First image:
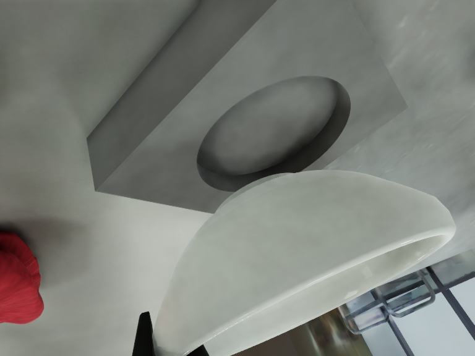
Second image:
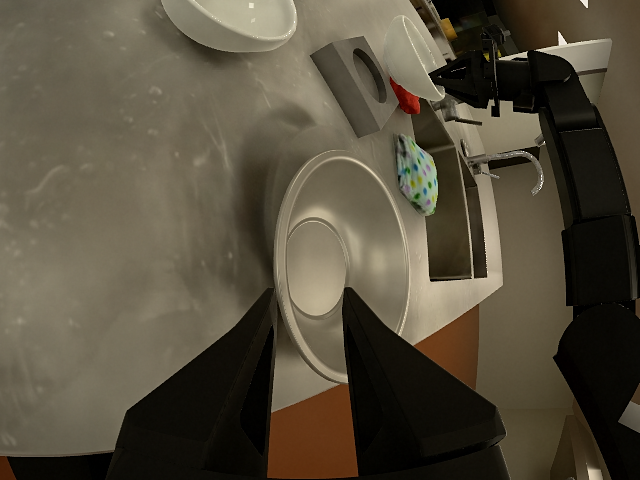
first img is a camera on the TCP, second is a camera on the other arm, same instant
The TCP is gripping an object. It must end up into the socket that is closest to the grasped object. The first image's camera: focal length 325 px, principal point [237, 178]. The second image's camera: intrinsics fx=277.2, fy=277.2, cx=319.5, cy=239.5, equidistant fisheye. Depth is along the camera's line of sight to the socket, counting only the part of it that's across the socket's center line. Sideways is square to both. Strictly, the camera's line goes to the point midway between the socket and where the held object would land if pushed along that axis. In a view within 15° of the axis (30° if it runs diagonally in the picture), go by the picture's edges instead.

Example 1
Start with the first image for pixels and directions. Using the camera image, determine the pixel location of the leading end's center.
[260, 204]
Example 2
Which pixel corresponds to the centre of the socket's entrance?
[275, 144]
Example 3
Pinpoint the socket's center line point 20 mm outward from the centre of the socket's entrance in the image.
[292, 175]
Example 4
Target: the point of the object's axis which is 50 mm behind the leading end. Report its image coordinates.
[311, 305]
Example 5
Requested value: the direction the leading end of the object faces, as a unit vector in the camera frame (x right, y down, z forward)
[-0.38, -0.78, 0.50]
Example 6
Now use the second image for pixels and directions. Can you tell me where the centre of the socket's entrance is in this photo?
[370, 75]
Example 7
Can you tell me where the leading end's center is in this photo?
[392, 69]
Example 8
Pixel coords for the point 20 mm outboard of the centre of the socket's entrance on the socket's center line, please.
[384, 69]
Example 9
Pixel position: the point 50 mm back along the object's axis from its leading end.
[425, 55]
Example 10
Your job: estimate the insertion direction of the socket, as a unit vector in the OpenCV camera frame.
[-0.76, 0.12, 0.64]
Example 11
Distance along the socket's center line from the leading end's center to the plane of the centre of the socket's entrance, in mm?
24.6 mm
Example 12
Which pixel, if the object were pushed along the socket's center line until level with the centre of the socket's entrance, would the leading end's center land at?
[376, 75]
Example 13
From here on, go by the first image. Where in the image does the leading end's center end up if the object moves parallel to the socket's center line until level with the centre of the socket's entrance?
[241, 164]
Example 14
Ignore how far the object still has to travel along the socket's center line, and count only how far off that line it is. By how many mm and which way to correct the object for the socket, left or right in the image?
20.1 mm right
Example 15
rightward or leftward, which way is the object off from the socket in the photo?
leftward
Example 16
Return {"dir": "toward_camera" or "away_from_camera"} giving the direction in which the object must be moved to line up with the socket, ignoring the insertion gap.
{"dir": "toward_camera"}
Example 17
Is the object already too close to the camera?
No
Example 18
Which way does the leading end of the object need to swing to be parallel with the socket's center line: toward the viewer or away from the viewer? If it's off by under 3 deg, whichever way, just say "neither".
neither
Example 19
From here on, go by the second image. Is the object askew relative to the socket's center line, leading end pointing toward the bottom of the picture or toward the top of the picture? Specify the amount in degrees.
Down, 1 deg
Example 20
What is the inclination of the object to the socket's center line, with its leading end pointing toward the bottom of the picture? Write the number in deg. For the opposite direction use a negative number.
1
